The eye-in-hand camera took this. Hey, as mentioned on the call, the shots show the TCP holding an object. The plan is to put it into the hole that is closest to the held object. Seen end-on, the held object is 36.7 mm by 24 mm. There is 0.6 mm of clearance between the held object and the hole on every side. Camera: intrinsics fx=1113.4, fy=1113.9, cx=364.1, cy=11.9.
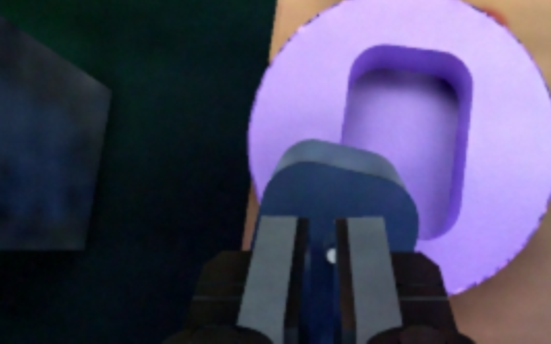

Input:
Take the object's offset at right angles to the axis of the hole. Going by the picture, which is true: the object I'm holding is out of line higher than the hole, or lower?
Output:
lower
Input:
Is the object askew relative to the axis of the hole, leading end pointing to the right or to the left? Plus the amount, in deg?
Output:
1 degree left
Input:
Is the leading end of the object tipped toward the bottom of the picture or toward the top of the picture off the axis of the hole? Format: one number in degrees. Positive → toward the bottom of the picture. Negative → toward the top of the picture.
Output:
-10
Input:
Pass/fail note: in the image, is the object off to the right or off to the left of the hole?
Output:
Off to the left
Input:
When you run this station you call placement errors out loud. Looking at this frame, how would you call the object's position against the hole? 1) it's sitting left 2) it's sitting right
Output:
1
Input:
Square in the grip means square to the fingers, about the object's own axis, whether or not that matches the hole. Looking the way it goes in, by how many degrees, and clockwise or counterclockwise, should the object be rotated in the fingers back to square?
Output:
It should be rotated 13° counterclockwise back to square.
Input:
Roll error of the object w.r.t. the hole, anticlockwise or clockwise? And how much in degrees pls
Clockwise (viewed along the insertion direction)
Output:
6 degrees clockwise
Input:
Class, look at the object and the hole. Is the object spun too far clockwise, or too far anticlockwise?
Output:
clockwise
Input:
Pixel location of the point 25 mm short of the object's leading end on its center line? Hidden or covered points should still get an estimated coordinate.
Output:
(323, 263)
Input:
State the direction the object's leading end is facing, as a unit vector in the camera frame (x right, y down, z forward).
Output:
[-0.03, 0.04, 1.00]
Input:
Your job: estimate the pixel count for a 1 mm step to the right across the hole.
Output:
5.0
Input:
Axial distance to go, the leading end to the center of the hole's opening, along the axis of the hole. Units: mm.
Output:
Hard to tell from nearly end-on: roughly 0 to 17 mm. A look from the side would settle it.
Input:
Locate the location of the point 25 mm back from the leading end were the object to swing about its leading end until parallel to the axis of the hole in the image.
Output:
(321, 237)
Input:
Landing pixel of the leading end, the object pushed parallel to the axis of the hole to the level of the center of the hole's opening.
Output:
(325, 239)
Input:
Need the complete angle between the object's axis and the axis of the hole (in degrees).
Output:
10
